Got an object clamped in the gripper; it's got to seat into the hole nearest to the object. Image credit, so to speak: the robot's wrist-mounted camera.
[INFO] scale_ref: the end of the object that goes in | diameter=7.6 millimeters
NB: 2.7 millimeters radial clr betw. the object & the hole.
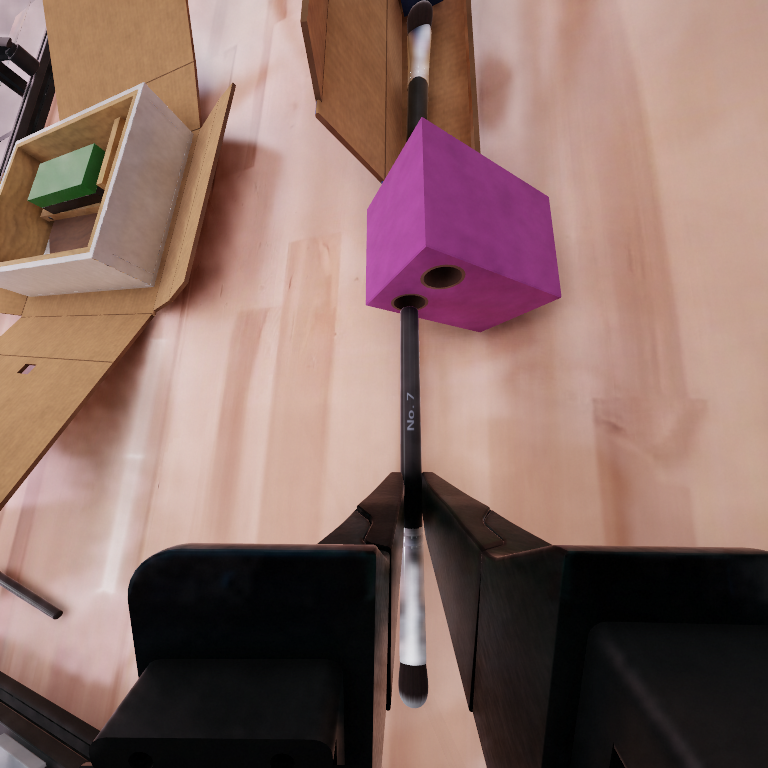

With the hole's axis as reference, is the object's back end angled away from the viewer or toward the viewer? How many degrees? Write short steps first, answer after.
If it were straight, the object would be seen about 64° from end-on
It's seen about 66° from end-on
Its back end leans 66 - 64 = 2° away from the viewer, so its leading end points toward the viewer
Final answer: 2° away
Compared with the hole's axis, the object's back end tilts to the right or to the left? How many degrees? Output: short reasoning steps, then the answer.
Leading end at (409, 307)
50 mm back along its center line: (410, 435)
If it were straight, that would be at (411, 435)
The difference has a component of 0.8 px to the left
At about 2.74 px/mm, that's 0.8 / 2.74 = 0.3 mm
Its back end leans asin(0.3 / 50) = 0° that way
Final answer: 0°
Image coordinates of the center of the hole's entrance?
(409, 303)
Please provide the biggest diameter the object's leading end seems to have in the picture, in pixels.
17
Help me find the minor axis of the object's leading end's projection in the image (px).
7
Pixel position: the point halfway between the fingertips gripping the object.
(410, 488)
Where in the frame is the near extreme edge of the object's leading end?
(409, 303)
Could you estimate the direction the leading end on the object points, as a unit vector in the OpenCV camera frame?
[0.00, -0.99, 0.16]
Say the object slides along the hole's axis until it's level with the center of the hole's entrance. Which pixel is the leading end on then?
(409, 299)
